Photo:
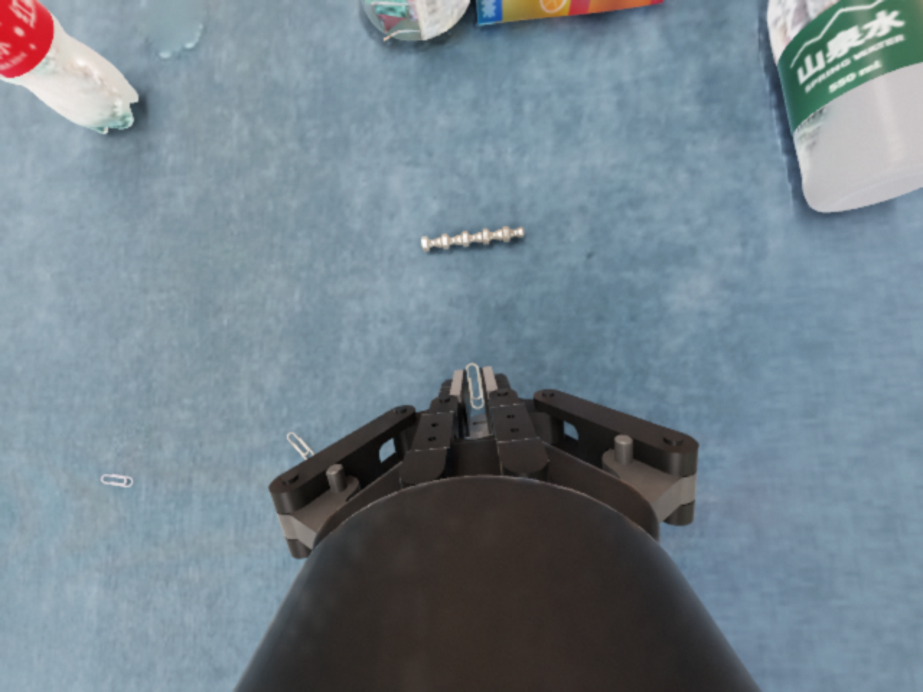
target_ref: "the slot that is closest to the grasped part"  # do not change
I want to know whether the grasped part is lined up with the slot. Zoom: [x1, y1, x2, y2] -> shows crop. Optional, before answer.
[390, 300, 540, 450]
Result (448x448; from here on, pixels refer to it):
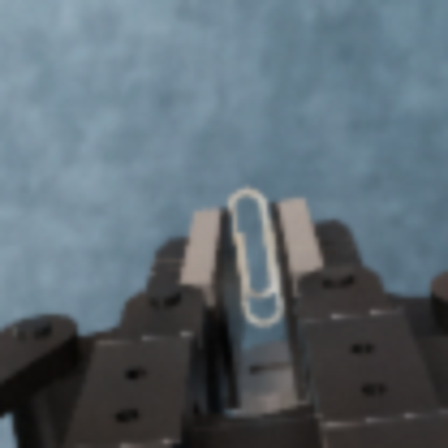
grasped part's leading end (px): (265, 325)
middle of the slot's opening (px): (272, 366)
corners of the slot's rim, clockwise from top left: (248, 366), (296, 359), (297, 367), (248, 373)
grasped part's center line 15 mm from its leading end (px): (256, 255)
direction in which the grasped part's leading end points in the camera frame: [0.13, 0.95, 0.28]
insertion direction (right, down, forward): [0.17, 0.92, 0.34]
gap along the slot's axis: 8.1 mm
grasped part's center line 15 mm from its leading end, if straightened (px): (253, 257)
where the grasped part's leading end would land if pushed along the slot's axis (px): (271, 360)

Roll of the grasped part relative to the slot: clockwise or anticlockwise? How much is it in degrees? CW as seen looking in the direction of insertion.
Can't tell exactly from this view: probably between 10° clockwise and 33° anticlockwise. I'd look again from closer, or from another side.

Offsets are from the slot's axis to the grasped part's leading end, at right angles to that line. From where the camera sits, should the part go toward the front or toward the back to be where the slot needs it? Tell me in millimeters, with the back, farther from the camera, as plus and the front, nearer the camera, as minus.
-2.3 mm

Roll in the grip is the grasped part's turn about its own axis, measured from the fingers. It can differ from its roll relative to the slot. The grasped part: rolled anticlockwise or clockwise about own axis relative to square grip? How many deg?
Can't tell exactly from this view: probably between 29° clockwise and 14° anticlockwise. A closer look or another angle would help.

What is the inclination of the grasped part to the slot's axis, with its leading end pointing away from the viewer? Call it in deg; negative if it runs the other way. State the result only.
-4
